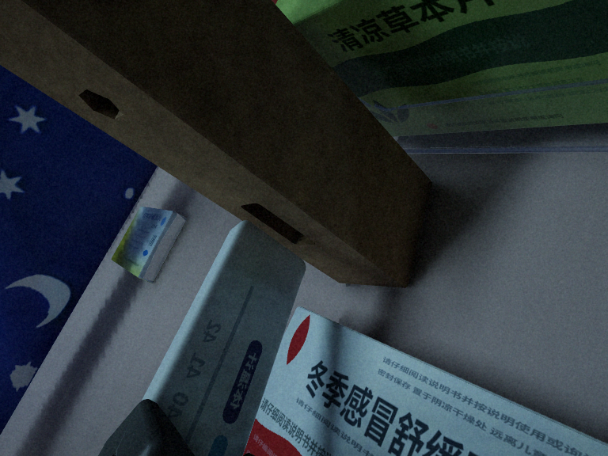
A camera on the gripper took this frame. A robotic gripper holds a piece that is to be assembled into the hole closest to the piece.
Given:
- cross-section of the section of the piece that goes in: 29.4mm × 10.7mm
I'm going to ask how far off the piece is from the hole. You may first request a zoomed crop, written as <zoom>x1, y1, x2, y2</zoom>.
<zoom>60, 96, 420, 456</zoom>
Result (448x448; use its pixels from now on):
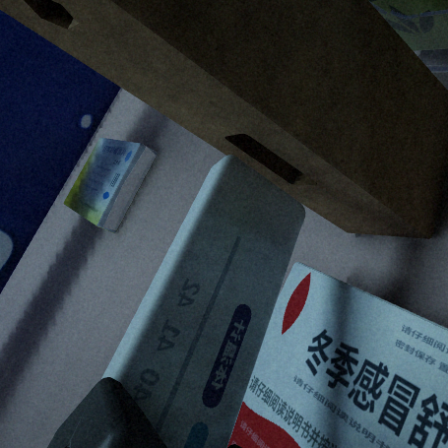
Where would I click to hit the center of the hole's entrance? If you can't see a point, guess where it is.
(271, 161)
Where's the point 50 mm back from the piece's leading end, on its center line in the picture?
(190, 354)
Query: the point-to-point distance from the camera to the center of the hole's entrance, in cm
15.1 cm
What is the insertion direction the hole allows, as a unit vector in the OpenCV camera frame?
[0.31, -0.89, 0.34]
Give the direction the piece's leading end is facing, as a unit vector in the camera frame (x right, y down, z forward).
[0.27, -0.73, 0.62]
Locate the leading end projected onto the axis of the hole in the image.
(263, 181)
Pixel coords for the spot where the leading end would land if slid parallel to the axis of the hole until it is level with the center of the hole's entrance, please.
(269, 165)
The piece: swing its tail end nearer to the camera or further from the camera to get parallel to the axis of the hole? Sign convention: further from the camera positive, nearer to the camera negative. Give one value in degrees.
18
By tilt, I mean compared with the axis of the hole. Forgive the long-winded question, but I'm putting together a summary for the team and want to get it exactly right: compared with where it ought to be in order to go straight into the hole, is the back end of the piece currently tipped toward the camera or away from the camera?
Toward
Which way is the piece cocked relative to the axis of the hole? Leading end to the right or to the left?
Right
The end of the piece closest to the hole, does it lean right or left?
It leans right.
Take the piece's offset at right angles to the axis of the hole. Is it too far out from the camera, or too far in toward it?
Too far out from the camera, 4 mm.
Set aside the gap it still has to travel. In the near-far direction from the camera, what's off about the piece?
It's too far from the camera.
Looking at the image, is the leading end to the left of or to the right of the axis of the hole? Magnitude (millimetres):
0 mm
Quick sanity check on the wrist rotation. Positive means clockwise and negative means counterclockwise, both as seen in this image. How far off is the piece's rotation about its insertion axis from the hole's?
-12°
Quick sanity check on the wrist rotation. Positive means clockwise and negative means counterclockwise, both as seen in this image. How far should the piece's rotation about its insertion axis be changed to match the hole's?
12°
